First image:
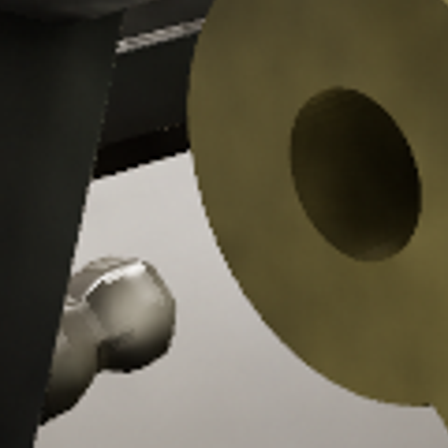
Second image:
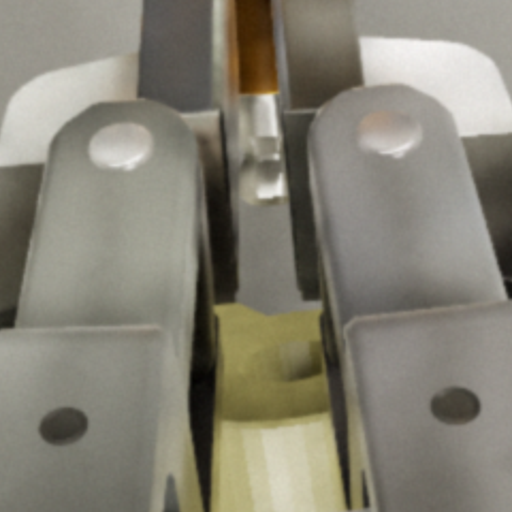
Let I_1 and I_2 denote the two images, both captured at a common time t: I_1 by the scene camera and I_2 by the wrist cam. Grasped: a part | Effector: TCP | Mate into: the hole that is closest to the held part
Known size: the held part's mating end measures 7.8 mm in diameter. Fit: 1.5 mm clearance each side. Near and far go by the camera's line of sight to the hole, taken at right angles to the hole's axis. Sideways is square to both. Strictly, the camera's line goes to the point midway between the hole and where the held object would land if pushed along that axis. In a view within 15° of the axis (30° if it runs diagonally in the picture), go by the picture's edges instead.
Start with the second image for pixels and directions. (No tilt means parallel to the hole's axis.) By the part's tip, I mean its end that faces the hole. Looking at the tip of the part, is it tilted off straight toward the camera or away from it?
Toward
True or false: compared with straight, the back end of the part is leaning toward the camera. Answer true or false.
false
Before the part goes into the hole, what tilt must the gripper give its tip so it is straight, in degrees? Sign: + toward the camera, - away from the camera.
-5°
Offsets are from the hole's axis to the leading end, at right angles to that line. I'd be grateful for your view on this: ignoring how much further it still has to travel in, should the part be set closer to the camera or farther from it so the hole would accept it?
closer
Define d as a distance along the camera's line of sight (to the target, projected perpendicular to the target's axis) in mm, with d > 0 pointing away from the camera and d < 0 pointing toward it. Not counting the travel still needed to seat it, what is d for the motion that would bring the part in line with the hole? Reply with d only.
-2.0
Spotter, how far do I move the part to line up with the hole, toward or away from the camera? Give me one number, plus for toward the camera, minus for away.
+2.0 mm
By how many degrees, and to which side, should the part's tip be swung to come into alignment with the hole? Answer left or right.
5 degrees, right
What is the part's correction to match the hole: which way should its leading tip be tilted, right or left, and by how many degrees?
Right, 5 degrees
